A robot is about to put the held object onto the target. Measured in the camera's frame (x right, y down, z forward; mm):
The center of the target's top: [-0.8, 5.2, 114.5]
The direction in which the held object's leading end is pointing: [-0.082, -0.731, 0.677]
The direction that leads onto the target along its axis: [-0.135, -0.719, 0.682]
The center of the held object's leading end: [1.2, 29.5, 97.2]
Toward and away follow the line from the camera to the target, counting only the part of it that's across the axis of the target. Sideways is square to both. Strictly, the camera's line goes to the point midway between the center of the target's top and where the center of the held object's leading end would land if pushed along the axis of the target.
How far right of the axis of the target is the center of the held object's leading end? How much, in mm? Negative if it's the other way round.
-2.4
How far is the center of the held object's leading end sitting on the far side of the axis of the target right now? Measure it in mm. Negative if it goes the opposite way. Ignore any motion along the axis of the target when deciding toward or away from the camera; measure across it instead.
+4.0
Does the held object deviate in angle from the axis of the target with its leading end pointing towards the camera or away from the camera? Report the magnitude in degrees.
0°
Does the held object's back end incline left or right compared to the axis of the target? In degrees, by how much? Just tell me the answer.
Left, 3°
